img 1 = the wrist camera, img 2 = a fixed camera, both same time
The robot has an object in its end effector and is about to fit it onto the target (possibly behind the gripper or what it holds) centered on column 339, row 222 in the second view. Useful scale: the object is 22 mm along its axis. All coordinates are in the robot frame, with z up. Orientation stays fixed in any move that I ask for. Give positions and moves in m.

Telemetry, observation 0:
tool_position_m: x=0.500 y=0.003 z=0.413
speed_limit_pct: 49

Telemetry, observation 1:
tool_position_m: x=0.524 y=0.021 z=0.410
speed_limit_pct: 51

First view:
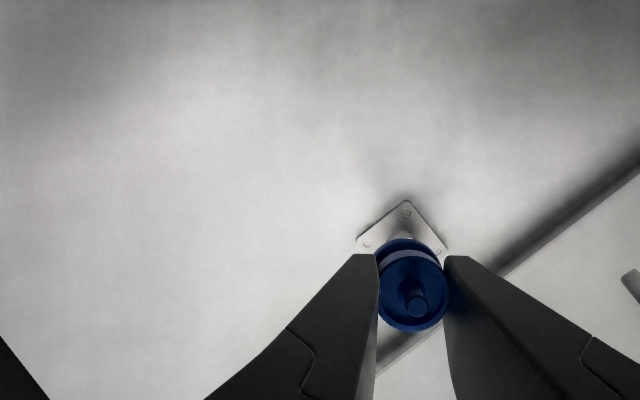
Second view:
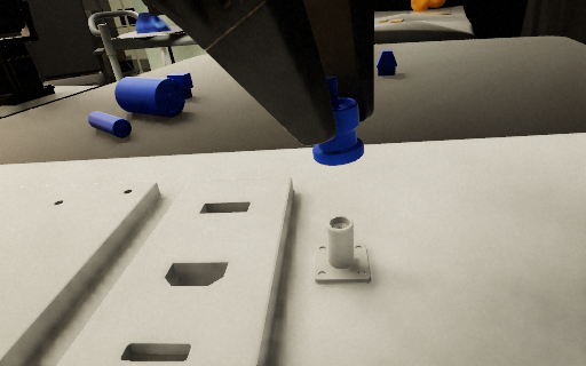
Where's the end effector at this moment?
x=0.524 y=0.021 z=0.410
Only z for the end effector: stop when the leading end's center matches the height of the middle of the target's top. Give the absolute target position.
x=0.524 y=0.021 z=0.388
